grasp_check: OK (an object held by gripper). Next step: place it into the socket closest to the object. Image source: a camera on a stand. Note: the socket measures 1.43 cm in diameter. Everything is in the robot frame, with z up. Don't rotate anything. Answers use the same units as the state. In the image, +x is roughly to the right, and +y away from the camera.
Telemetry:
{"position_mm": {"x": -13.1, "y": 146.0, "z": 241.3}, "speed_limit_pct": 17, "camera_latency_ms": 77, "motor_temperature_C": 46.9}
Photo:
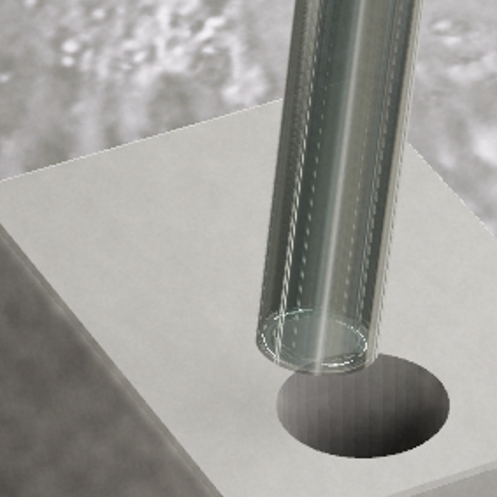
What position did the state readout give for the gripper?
{"x": -13.1, "y": 146.0, "z": 241.3}

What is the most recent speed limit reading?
17%

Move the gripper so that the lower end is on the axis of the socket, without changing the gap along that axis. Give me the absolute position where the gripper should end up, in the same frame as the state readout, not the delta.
{"x": -9.4, "y": 145.6, "z": 241.3}
